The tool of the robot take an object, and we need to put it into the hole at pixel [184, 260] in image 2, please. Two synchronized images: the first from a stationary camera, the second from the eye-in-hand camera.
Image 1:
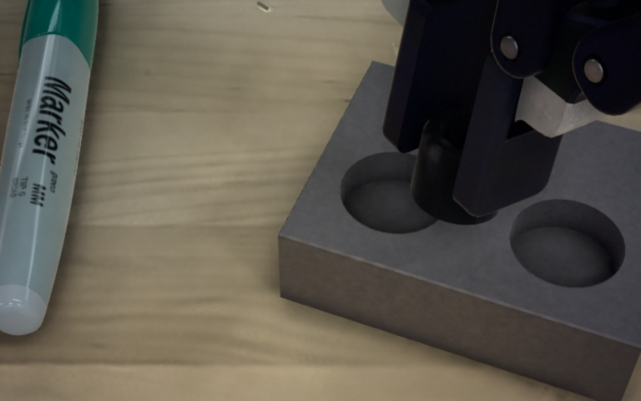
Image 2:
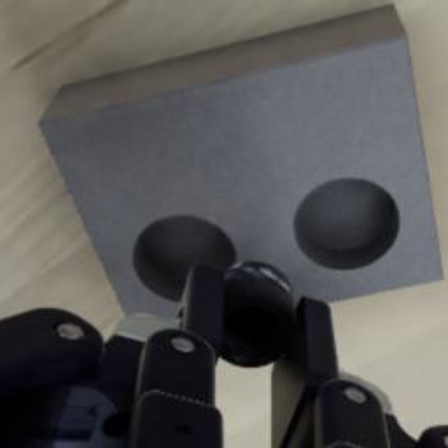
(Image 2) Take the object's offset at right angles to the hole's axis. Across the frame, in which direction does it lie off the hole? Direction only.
right
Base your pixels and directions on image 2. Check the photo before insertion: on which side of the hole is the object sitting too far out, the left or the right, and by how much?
The right, 17.4 mm
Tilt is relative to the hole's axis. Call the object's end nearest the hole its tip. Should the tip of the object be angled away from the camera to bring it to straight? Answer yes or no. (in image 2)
no
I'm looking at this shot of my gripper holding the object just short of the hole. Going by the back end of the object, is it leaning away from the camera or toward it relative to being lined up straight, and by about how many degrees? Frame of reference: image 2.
Toward the camera, 9°
